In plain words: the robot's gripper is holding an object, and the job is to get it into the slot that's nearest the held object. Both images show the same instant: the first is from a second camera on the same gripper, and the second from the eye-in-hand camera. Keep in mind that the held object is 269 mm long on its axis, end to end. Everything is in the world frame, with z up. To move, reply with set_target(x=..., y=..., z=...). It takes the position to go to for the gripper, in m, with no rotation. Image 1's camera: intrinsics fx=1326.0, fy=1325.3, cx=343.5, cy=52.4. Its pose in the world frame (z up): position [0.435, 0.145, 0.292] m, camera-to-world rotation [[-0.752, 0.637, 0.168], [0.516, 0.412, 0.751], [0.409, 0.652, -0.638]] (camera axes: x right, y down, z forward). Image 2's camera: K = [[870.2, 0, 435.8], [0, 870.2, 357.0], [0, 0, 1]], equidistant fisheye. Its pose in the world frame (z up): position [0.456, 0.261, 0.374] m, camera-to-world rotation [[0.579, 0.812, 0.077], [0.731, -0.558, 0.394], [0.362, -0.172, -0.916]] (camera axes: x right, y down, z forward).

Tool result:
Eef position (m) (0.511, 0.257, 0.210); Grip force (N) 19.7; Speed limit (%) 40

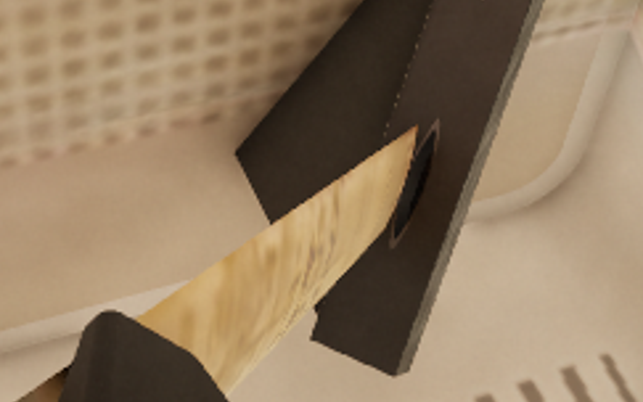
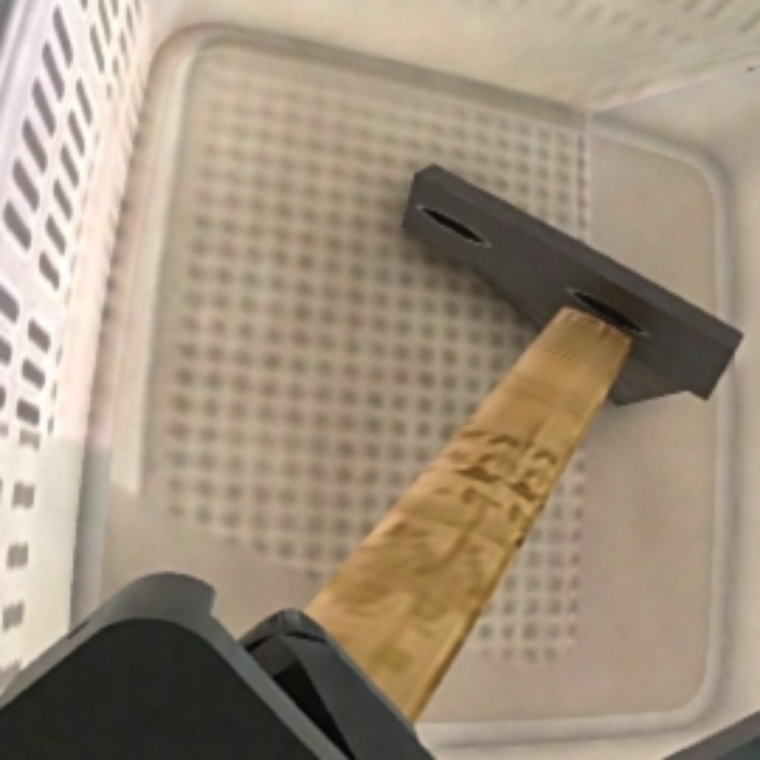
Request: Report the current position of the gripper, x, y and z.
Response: (0.511, 0.257, 0.210)
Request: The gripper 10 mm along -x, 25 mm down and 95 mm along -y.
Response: set_target(x=0.501, y=0.162, z=0.185)
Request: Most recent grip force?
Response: 19.7 N
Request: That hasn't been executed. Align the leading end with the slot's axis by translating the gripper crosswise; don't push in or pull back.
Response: set_target(x=0.509, y=0.258, z=0.213)
